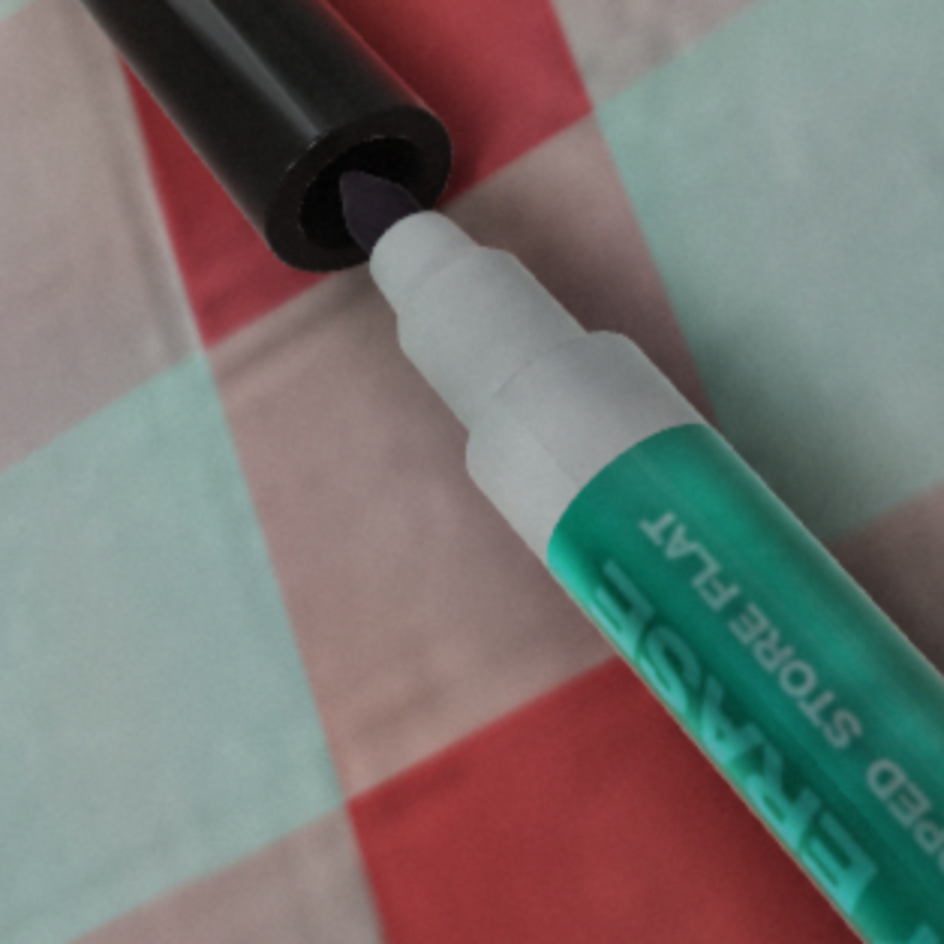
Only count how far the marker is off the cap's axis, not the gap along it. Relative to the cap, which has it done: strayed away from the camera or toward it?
toward
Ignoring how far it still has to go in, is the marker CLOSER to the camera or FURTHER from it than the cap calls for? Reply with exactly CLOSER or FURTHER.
CLOSER
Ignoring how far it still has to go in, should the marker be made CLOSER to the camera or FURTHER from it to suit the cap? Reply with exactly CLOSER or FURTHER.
FURTHER
